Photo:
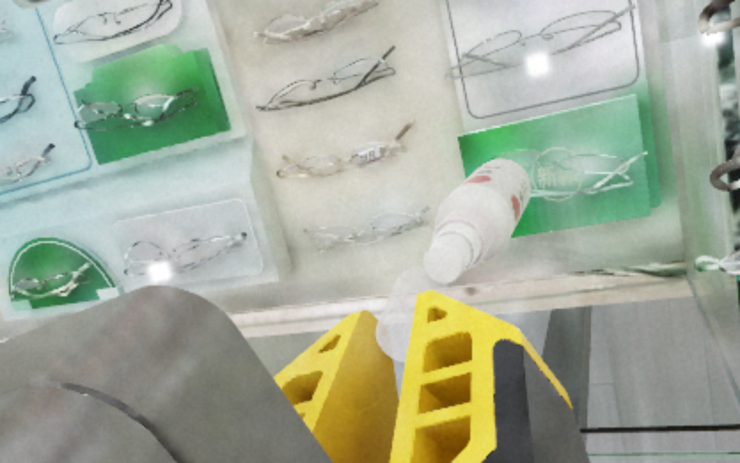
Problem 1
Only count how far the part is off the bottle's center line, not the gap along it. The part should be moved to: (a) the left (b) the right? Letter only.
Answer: b

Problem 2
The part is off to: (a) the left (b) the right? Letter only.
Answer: a

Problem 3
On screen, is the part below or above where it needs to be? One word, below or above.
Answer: below

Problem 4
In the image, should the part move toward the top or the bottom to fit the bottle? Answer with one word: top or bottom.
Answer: top

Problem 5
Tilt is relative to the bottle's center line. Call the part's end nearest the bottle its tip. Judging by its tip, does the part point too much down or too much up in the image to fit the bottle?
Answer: up

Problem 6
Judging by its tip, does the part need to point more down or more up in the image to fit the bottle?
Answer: down

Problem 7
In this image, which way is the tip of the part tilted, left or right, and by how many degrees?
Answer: Left, 6.3 degrees

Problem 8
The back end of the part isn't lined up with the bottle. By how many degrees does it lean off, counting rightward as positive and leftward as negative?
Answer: +6.3°

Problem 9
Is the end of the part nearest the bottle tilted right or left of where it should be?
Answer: left
